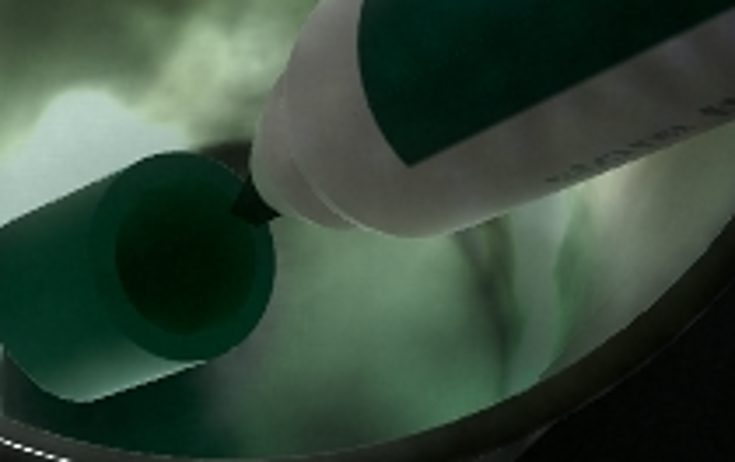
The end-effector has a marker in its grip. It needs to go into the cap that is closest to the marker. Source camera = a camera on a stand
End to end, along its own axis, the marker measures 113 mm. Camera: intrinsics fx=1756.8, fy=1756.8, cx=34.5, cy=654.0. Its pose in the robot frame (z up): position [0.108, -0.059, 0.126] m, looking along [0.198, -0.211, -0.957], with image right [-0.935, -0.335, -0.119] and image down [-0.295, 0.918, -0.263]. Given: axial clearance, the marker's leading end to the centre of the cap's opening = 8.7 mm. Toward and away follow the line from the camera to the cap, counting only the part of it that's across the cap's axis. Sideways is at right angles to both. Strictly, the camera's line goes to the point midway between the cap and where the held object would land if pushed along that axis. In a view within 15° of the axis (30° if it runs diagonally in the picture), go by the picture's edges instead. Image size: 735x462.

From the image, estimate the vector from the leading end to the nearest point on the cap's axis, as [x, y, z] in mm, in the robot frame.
[-0.2, 3.0, -0.5]
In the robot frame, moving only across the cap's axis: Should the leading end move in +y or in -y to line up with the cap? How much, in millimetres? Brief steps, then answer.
Move down in the image ≈ 2.4 mm, along [-0.56, 0.69, -0.46]
Move away from the camera ≈ -1.9 mm, along [-0.62, -0.72, -0.33]
y: 2.4 × 0.69 + -1.9 × -0.72 = 3.0 mm
Answer: 3.0 mm +y
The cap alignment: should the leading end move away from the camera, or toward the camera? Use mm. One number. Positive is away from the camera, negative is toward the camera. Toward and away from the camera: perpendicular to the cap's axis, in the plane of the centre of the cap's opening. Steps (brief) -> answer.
Leading end at (251, 197), cap at (186, 256)
Gap along the axis ≈ 8.7 mm
Pushed straight in, it lands at (196, 219)
Its miss has a component of 21.1 px away from the camera
Scale that way ≈ 11.26 px/mm
Offset = 21.1 / 11.26 = 1.9 mm
Answer: -1.9
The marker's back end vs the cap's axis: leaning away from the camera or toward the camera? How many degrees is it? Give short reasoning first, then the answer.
If it were straight, the marker would be seen about 32° from end-on
It's seen about 29° from end-on
Its back end leans 32 - 29 = 3° toward the camera, so its leading end points away from the camera
Answer: 3° toward
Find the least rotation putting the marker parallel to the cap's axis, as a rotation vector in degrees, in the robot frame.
[0, -5, 0]
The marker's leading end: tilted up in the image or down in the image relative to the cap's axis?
down
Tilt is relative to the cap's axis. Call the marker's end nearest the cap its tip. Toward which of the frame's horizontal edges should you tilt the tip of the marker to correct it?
Toward the top edge
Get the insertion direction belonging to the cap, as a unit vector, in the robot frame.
[0.56, -0.10, -0.82]
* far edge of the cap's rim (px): (251, 232)
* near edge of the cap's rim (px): (119, 281)
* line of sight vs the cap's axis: 29°
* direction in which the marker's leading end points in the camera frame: [-0.31, -0.01, 0.95]
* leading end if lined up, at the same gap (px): (241, 237)
